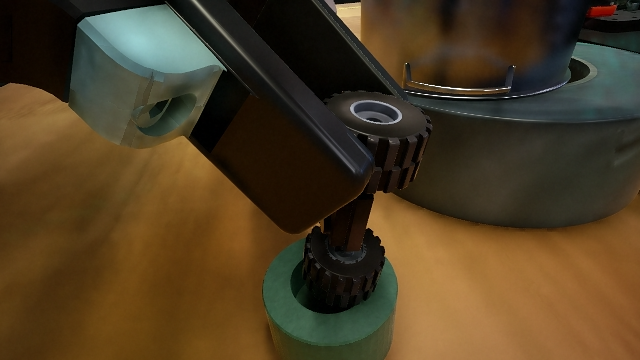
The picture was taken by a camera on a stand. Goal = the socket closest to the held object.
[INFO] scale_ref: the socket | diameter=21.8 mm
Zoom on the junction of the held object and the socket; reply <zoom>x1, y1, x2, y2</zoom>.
<zoom>170, 20, 500, 350</zoom>
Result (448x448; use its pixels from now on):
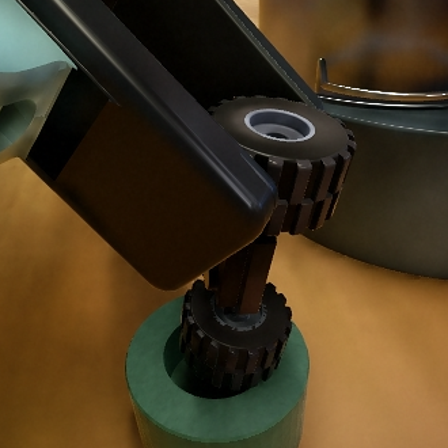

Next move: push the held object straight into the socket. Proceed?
Not yet. Tilt the held object's rear end 9° left and 5° away from the camera, pivoting on its lower end. Move the held object 2.9 mm left. Then slide it straight in.

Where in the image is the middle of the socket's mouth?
[215, 351]

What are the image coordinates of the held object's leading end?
[229, 344]

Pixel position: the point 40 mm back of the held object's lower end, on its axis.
[267, 178]

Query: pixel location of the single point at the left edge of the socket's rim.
[163, 354]

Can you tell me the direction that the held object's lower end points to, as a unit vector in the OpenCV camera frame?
[-0.10, 0.78, 0.61]

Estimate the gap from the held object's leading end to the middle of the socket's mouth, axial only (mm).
2.4 mm

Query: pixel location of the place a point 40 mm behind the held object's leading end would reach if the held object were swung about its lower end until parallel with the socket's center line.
[221, 167]

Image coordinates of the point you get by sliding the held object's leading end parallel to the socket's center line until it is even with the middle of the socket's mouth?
[230, 352]

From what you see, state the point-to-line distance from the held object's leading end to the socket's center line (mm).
2.9 mm

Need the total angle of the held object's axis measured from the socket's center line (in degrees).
10°
